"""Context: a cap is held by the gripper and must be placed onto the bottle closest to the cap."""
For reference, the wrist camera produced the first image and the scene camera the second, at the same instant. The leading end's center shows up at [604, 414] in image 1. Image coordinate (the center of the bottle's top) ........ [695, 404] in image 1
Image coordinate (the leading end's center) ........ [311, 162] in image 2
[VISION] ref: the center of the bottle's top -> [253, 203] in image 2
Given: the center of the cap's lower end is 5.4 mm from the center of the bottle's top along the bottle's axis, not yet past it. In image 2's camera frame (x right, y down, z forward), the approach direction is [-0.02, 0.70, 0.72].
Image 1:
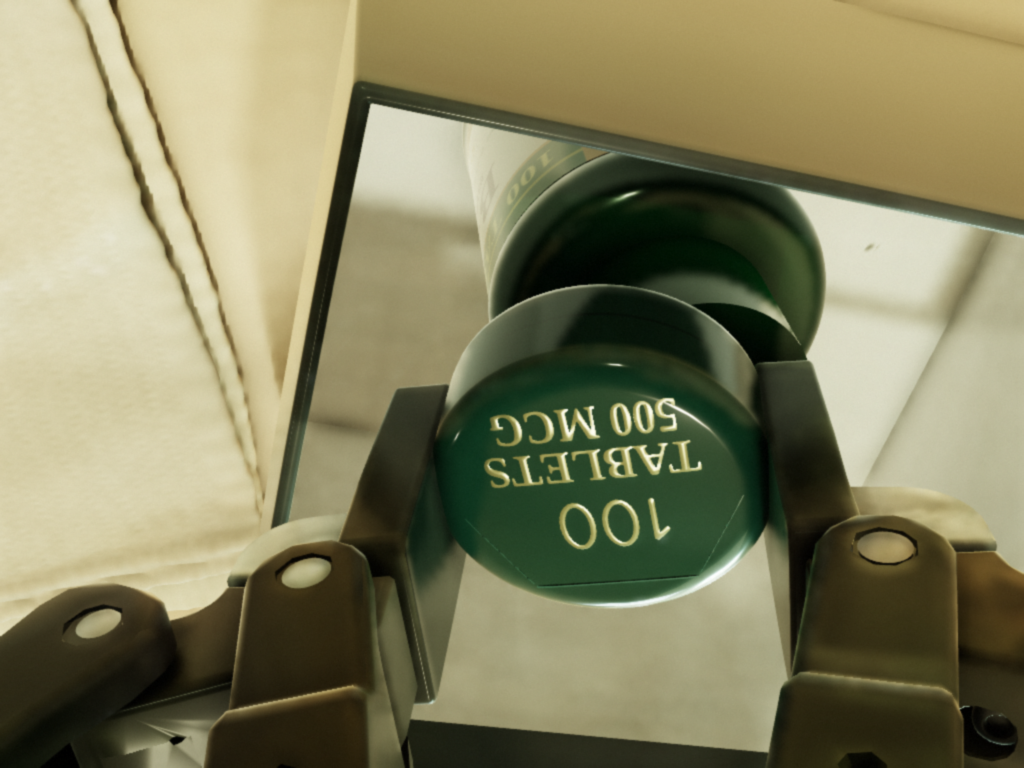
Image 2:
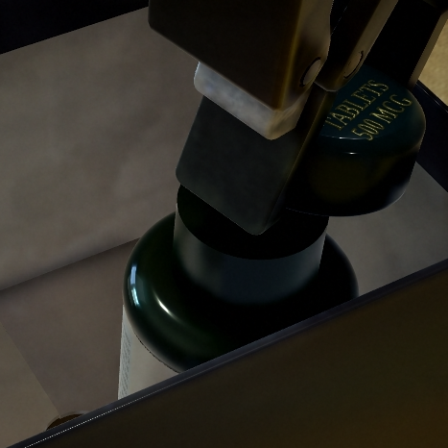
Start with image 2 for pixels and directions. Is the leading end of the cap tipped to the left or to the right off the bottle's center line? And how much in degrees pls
4° left
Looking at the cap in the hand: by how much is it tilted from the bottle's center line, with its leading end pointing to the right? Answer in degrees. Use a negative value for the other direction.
-4
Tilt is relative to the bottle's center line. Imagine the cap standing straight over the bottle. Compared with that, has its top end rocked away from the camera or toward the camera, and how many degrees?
Away from the camera, 11 degrees.
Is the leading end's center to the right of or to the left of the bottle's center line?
right
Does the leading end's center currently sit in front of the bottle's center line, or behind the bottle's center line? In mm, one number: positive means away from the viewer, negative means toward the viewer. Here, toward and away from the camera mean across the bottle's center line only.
8.9
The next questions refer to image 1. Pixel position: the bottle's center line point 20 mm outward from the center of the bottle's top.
[734, 502]
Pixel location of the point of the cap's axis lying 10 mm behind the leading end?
[601, 467]
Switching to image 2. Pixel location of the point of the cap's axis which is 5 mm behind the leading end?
[316, 141]
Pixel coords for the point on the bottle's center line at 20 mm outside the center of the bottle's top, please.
[263, 129]
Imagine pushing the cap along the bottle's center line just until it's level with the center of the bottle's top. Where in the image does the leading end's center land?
[307, 181]
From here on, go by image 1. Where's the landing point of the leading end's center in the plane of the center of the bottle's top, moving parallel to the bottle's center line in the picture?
[598, 390]
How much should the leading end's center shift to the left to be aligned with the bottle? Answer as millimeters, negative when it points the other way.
-11.4
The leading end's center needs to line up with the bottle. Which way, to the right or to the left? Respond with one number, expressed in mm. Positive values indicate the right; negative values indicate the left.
11.4
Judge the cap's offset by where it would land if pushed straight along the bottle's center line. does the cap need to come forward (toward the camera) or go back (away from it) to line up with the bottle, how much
back, 7.1 mm
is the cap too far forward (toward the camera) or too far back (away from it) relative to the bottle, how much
too far forward, 7.1 mm
